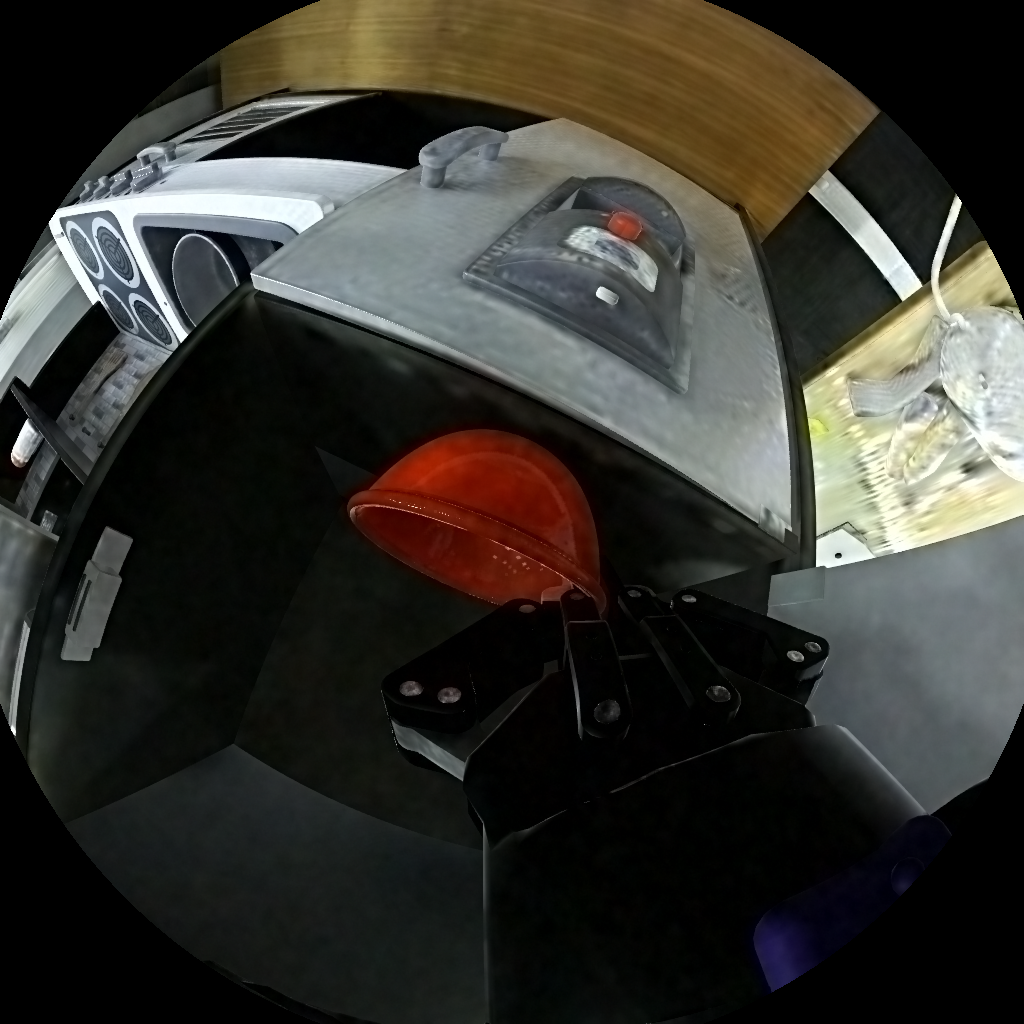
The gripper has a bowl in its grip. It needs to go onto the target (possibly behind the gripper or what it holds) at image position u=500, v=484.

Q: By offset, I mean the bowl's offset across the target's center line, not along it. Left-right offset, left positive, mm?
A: -2.2 mm
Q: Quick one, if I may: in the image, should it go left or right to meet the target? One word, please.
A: left
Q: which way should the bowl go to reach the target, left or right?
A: left
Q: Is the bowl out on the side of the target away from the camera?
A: No
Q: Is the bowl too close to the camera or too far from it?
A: Too close
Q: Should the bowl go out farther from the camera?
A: Yes
